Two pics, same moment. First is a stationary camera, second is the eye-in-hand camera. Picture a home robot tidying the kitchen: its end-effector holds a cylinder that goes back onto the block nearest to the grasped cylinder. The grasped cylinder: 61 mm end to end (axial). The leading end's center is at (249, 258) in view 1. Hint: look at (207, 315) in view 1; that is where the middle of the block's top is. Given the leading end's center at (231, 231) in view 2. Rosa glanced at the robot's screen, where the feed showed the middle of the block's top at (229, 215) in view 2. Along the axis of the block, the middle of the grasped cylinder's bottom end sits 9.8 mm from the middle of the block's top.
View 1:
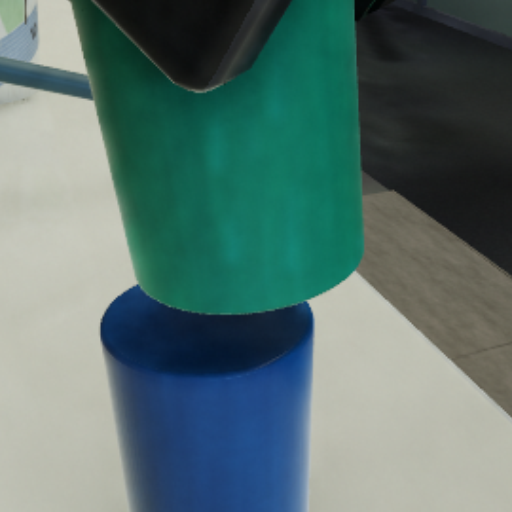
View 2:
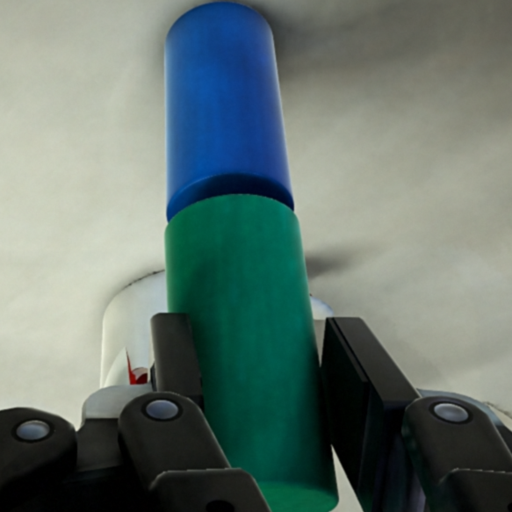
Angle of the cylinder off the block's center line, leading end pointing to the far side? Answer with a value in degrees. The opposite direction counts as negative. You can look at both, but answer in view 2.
-6

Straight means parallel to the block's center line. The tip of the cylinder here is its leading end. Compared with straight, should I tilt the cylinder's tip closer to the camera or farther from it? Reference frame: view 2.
Farther from the camera.

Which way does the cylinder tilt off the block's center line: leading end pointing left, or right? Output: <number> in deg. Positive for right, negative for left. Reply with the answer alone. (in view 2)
-1

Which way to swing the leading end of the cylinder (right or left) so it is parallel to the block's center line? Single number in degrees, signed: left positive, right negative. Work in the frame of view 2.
-1

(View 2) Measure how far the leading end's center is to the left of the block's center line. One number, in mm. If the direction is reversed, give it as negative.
0

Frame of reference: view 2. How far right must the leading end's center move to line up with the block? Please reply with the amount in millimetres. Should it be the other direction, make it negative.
0

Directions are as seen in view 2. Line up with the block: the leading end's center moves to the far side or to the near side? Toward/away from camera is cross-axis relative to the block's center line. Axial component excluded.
far side
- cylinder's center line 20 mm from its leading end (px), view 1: (228, 100)
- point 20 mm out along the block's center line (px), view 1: (198, 175)
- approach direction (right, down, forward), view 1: [-0.02, 0.80, 0.60]
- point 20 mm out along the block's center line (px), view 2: (234, 286)
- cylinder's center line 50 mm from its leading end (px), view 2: (251, 452)
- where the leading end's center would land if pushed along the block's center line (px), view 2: (228, 197)
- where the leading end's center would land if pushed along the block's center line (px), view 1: (251, 323)

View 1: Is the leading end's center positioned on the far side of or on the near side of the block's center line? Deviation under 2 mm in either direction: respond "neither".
near side

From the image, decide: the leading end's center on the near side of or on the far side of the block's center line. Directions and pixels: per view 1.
near side
